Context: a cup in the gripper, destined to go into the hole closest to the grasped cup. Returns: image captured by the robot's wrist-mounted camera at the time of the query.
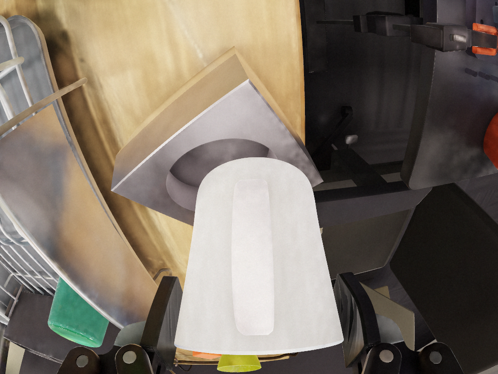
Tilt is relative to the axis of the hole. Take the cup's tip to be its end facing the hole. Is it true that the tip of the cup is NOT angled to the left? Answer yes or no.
yes

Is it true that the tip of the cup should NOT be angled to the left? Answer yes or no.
no

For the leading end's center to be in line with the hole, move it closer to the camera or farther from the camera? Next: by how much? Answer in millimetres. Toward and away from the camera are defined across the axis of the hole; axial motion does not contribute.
closer, 4 mm

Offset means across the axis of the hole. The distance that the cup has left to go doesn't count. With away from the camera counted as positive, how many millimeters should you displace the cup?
-4 mm
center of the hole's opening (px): (224, 182)
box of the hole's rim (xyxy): [166, 138, 279, 212]
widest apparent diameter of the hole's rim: 115 px
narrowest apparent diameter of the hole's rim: 72 px
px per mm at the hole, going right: 1.7
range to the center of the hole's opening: 14.0 cm
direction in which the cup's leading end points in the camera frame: [-0.01, -0.82, 0.58]
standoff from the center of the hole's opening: 9 mm
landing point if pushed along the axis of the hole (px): (251, 179)
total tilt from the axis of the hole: 13°
